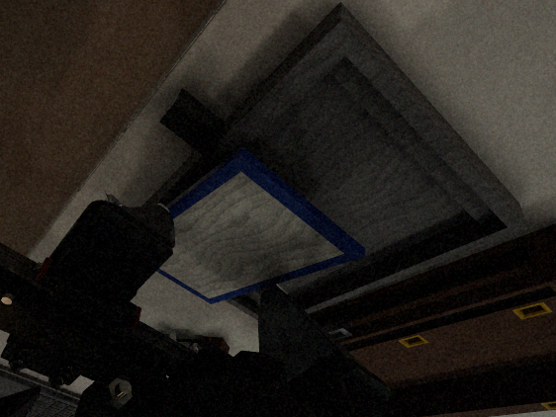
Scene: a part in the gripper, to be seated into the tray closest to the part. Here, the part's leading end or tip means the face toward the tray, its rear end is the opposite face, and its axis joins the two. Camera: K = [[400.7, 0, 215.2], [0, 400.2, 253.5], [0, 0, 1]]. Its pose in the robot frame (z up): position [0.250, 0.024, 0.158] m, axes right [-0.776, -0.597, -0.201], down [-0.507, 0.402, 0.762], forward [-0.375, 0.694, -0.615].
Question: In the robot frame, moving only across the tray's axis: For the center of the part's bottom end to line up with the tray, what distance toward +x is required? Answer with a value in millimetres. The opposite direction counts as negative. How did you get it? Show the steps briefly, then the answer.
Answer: Move to the right ≈ 35.4 mm, along [-0.81, -0.58, 0.00]
Move further from the camera ≈ -3.9 mm, along [-0.58, 0.81, 0.00]
x: 35.4 × -0.81 + -3.9 × -0.58 = -26.4 mm
Answer: -26.4
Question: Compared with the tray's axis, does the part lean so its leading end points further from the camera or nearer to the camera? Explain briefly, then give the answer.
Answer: If it were straight, the part would be seen about 50° from end-on
It's seen about 58° from end-on
Its rear end leans 58 - 50 = 8° further from the camera, so its leading end points nearer to the camera
Answer: Nearer
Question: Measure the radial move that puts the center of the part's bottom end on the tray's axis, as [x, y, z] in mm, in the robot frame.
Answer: [-26.4, -23.9, 0.0]
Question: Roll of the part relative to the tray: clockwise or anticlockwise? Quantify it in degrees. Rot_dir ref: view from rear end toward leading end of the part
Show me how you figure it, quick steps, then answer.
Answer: Across its leading end, its midline runs from [166, 204] to [273, 278]
Matched to the tray, that would run from [166, 204] to [274, 278]
So it's rolled about 1° clockwise
Answer: Clockwise, 1 degree
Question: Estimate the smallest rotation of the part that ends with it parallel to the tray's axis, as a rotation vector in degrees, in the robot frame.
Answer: [9, 0, 0]
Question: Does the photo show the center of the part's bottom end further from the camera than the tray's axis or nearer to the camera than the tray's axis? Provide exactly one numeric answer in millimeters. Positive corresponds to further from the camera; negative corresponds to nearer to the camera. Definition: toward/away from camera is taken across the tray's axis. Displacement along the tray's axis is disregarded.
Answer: 3.9
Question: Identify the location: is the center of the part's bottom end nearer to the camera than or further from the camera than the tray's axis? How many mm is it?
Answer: Further, 3.9 mm
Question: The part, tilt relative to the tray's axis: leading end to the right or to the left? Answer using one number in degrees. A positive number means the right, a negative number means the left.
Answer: 6
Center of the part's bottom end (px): [223, 244]
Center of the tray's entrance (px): [295, 236]
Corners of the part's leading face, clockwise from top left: [120, 241], [242, 145], [366, 248], [213, 298]
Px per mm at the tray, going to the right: 2.0
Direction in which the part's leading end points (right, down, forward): [0.30, -0.81, 0.50]
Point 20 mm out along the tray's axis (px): [292, 266]
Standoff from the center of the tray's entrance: 10.3 mm
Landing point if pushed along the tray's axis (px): [227, 229]
